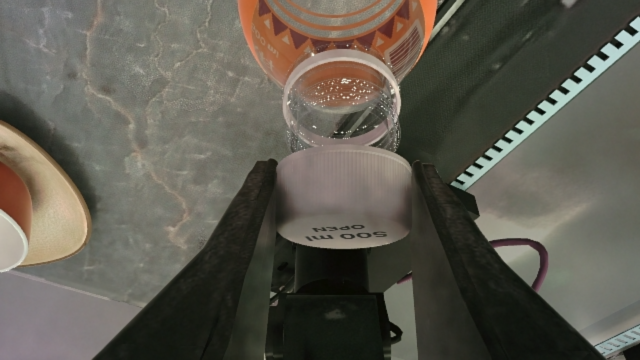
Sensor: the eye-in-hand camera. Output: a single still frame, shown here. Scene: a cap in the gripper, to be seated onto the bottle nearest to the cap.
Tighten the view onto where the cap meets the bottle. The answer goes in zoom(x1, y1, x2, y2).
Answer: zoom(240, 90, 440, 290)
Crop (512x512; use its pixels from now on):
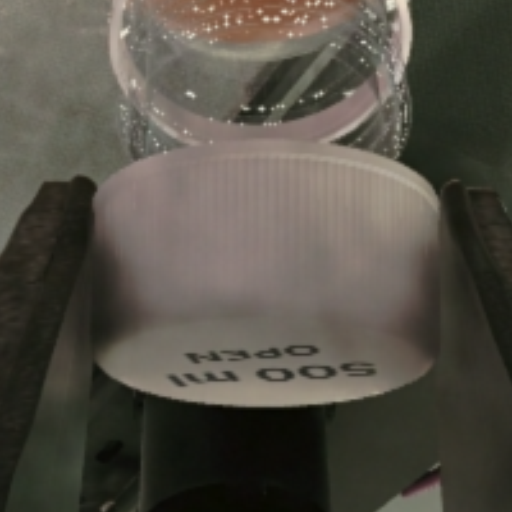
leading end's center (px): x=264, y=212
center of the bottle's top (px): x=260, y=136
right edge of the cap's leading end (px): x=437, y=210
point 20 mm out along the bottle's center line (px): x=267, y=302
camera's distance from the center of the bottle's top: 12.2 cm
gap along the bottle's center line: 8.2 mm
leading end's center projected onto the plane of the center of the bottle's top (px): x=261, y=149
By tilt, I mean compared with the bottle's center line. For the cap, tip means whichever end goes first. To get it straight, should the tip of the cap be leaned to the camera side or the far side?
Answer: Lean it 22° to the far side.
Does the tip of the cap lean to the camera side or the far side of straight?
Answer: It leans to the camera side, by 22°.
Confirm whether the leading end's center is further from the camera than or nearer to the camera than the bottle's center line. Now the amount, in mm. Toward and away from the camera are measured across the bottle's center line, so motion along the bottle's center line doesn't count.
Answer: further, 1.6 mm
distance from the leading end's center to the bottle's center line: 1.6 mm
